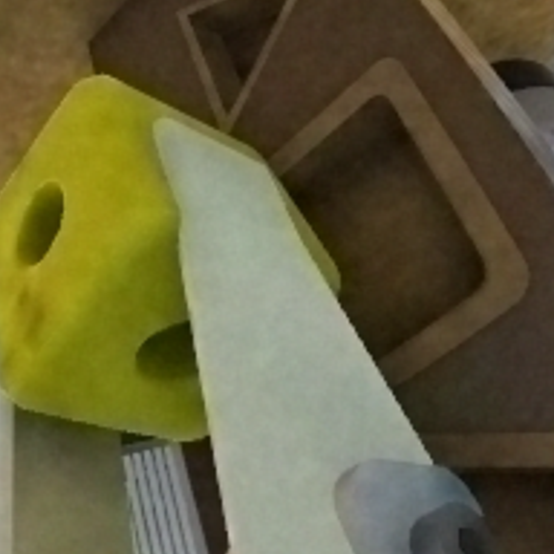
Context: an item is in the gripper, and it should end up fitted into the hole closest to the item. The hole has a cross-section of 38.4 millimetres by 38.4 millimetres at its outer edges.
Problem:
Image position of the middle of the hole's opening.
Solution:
(337, 251)
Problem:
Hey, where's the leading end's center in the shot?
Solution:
(235, 295)
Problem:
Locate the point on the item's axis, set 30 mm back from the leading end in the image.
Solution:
(68, 235)
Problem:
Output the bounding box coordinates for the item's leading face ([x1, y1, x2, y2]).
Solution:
[144, 150, 358, 449]
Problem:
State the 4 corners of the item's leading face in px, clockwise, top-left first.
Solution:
(262, 150), (358, 291), (204, 449), (144, 295)
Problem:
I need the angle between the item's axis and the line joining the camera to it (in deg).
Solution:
50.1 degrees
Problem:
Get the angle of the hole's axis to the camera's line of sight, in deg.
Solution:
39.3 degrees
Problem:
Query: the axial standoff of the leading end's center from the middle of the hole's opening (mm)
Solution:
8.3 mm
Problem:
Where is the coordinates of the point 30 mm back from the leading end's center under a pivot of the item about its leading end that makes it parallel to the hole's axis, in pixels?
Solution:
(77, 241)
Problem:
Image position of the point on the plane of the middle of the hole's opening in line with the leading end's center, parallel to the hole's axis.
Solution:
(270, 306)
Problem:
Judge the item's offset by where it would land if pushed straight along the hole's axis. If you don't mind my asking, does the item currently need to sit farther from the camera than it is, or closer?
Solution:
closer
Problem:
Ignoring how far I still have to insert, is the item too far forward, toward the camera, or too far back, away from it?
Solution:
It's too far back.
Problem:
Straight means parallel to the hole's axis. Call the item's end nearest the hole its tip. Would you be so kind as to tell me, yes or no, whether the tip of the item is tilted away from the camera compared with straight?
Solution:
No
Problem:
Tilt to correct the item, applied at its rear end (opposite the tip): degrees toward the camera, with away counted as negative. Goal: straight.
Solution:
5.0°
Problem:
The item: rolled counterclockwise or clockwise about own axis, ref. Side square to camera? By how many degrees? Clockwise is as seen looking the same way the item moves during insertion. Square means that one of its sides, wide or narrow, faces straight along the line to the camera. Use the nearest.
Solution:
Clockwise, 32.2 degrees
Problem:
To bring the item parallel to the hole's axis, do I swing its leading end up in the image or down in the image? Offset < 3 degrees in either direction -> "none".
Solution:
none
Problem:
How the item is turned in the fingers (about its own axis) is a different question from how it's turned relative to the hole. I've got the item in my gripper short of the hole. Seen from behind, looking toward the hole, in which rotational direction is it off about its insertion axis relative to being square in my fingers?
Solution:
Counter-clockwise
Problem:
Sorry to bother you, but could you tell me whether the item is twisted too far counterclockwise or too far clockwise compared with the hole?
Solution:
Counterclockwise
